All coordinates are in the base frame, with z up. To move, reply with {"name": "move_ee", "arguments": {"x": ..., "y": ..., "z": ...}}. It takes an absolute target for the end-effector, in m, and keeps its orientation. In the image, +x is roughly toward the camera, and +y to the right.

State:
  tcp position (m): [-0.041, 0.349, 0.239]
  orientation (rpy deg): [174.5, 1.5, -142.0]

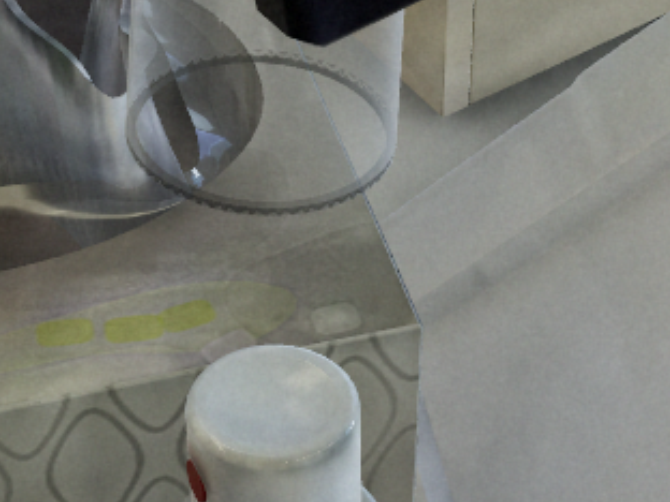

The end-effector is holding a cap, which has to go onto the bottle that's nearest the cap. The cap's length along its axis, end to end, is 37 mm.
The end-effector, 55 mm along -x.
{"name": "move_ee", "arguments": {"x": -0.096, "y": 0.349, "z": 0.239}}
